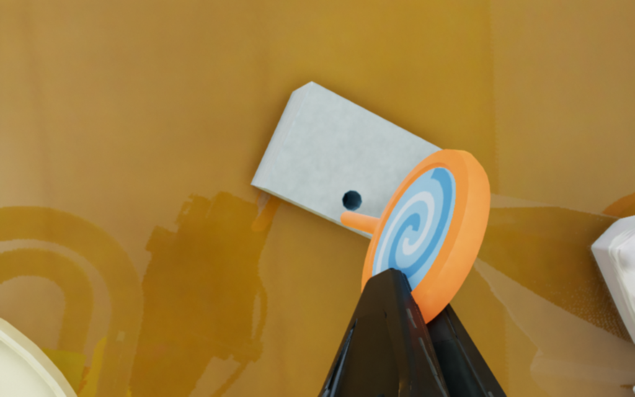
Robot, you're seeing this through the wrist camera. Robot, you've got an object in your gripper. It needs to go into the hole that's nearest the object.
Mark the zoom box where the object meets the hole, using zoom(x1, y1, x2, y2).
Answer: zoom(290, 160, 390, 260)
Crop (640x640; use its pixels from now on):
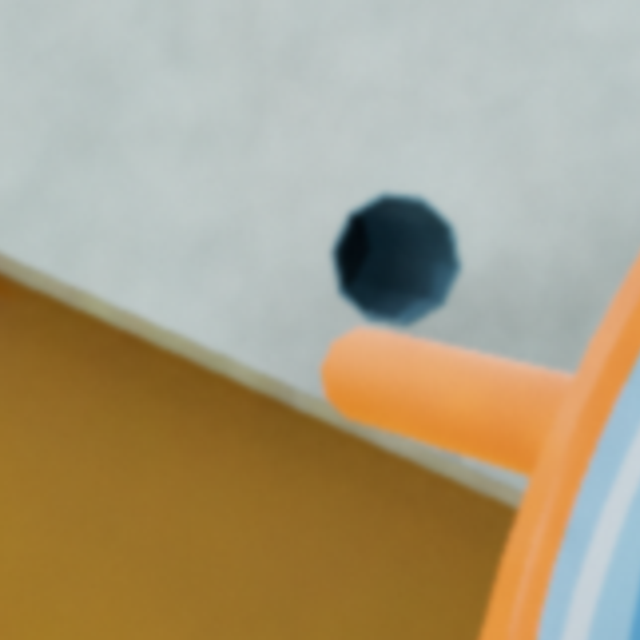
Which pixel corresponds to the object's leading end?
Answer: (358, 372)
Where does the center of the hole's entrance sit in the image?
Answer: (396, 259)
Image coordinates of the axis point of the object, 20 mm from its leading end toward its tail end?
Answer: (496, 410)
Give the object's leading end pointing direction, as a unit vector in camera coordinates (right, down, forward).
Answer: [-0.25, -0.05, 0.97]
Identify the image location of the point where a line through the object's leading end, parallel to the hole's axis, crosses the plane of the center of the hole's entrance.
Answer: (301, 354)
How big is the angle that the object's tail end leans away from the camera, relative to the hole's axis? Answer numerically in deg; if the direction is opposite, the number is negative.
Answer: 0
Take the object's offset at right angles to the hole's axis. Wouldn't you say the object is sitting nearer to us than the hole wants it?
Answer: Yes
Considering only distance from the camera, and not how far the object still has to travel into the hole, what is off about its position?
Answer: It is too close to the camera
